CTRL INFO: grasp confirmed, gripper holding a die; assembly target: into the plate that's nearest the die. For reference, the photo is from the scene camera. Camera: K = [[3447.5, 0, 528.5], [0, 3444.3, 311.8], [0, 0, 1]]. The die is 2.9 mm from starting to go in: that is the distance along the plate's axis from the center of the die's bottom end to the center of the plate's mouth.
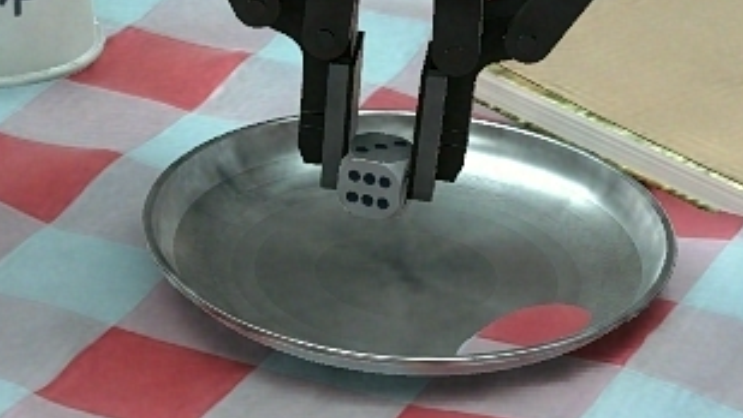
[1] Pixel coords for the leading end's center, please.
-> (375, 204)
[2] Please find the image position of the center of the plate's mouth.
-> (410, 230)
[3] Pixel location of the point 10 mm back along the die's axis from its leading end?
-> (378, 170)
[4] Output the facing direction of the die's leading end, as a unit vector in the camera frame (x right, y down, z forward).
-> [-0.11, 0.87, 0.49]
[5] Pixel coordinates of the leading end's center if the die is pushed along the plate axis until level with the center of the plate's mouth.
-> (374, 214)
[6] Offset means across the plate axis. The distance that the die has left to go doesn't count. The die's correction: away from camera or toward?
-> Toward the camera.
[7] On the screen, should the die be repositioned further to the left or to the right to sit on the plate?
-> It should be repositioned further to the right.
